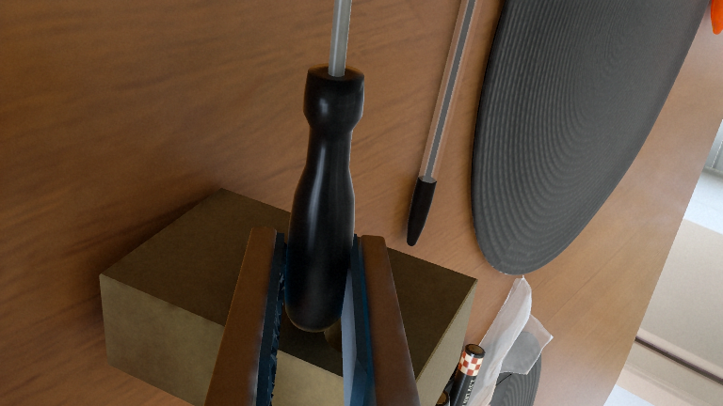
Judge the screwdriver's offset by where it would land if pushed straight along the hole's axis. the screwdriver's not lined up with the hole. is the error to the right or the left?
to the left
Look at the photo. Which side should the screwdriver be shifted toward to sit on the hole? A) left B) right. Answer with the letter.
B
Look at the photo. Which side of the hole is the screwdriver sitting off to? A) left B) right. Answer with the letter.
A
